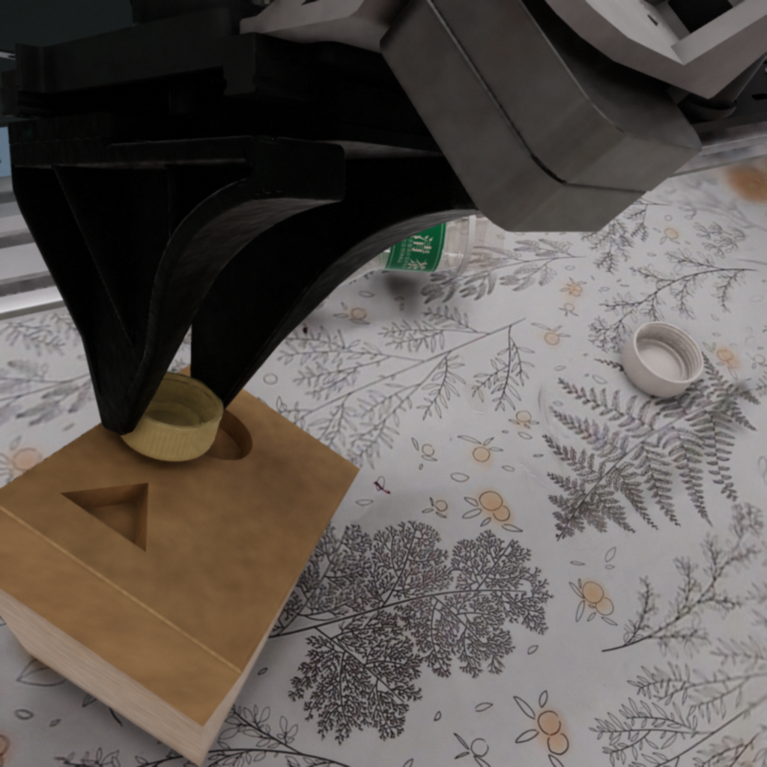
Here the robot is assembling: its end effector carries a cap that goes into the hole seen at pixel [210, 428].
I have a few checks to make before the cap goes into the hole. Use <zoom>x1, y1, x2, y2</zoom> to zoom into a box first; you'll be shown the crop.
<zoom>0, 340, 350, 690</zoom>
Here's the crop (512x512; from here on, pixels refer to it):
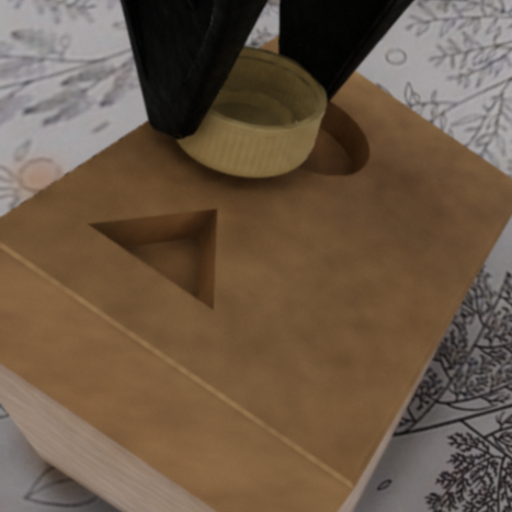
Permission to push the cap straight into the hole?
No. Swing the cap's rear end 12 degrees right and 3 degrees away from the camera, pivoting on its leading end. Shift the cap 11.9 mm right and 22.9 mm away from the camera. Then push it straight in.
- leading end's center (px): (242, 136)
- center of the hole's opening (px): (308, 128)
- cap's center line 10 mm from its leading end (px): (251, 99)
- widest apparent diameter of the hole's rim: 136 px
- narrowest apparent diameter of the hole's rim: 73 px
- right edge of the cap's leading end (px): (307, 158)
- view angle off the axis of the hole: 58 degrees
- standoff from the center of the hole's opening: 4.9 mm
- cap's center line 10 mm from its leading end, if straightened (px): (261, 101)
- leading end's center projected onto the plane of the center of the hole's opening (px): (232, 153)
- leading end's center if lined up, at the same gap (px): (317, 113)
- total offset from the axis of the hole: 25.8 mm
